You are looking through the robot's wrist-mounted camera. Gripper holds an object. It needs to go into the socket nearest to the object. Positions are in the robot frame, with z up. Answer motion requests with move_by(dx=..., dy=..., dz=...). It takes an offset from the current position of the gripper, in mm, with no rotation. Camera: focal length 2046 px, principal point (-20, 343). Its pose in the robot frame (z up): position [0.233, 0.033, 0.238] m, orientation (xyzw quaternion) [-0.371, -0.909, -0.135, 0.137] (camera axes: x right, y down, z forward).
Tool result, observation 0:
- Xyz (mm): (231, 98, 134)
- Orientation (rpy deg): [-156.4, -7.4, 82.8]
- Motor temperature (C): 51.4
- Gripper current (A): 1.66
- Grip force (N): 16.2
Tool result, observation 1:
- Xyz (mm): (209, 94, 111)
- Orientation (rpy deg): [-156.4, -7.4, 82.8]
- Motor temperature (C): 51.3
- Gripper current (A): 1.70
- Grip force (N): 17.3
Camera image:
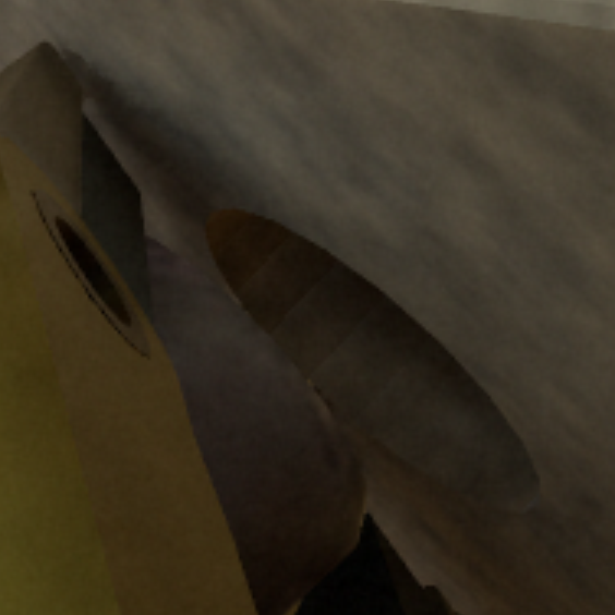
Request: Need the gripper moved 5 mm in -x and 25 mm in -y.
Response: move_by(dx=-5, dy=-25, dz=0)
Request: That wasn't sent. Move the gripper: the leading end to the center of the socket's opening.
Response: move_by(dx=-7, dy=6, dz=2)
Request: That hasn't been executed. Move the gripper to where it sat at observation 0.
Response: move_by(dx=22, dy=4, dz=23)
